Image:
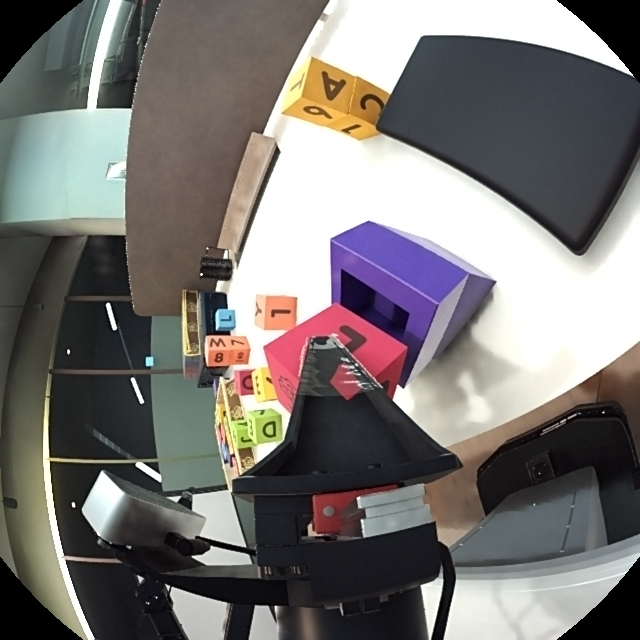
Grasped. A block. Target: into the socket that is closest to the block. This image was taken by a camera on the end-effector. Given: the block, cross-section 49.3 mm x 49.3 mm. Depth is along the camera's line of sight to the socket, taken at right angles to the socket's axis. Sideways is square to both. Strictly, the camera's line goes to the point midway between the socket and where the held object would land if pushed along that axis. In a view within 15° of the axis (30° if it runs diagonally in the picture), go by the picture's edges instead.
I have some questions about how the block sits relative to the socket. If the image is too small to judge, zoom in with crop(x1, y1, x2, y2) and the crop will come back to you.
crop(290, 230, 510, 450)
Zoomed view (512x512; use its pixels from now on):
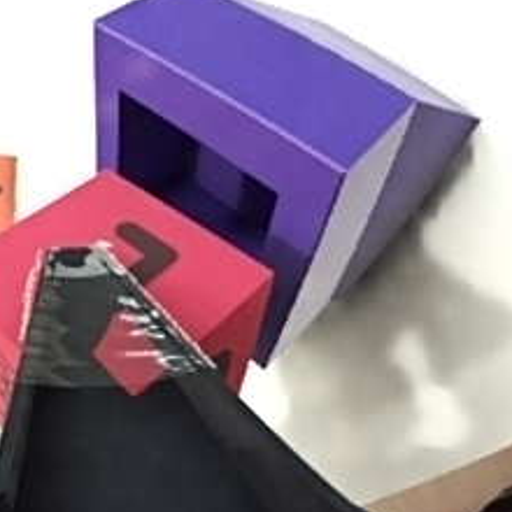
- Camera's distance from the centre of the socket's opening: 16.7 cm
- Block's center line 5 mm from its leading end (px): (163, 301)
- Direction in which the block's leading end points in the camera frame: [0.74, -0.46, 0.48]
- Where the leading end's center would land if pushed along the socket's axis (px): (220, 252)
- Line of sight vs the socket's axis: 57 degrees
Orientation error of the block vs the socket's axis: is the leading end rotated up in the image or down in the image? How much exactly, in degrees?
Down, 1 degree
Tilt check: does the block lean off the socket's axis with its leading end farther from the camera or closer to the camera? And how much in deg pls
Farther, 5 degrees
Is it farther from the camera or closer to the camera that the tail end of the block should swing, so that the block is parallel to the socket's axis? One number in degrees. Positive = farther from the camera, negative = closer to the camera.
5
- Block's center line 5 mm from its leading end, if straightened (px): (162, 302)
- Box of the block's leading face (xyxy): [106, 166, 275, 402]
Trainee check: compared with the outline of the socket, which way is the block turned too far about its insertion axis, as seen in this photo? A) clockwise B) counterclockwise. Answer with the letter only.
B
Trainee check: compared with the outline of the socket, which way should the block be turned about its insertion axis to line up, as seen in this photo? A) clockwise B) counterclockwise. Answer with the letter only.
A
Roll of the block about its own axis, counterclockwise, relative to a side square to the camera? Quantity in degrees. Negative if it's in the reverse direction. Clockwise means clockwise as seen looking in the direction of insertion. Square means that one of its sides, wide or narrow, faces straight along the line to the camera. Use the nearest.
28
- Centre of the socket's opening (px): (184, 208)
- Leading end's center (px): (176, 290)
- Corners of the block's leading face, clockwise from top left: (106, 166), (275, 272), (238, 402), (106, 301)
